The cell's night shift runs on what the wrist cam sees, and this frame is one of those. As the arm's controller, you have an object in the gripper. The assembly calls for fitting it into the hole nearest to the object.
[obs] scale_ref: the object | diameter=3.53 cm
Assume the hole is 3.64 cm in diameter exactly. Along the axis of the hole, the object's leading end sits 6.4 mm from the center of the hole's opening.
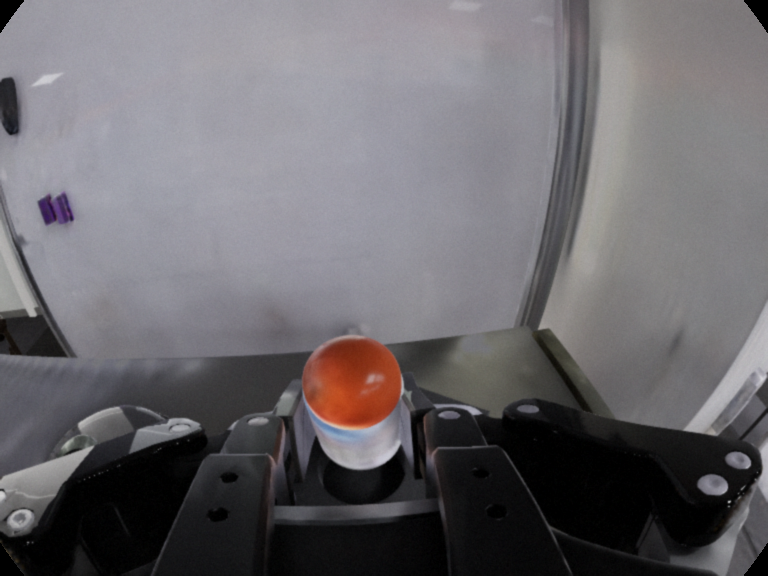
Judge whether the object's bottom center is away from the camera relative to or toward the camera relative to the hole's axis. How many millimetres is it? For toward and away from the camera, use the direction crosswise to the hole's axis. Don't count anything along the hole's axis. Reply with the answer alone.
away, 13.0 mm
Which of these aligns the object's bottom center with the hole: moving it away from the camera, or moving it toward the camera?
toward
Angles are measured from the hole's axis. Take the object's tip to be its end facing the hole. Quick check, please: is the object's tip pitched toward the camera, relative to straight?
No
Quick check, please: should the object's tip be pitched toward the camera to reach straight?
Yes
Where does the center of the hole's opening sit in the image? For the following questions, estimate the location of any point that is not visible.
(361, 465)
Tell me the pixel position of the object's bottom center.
(360, 431)
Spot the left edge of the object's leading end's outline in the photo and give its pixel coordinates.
(319, 436)
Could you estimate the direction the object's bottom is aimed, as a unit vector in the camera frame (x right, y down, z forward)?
[-0.01, 0.69, 0.72]
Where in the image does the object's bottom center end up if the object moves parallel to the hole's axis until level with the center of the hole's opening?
(361, 438)
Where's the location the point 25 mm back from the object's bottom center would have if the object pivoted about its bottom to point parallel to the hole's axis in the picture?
(355, 394)
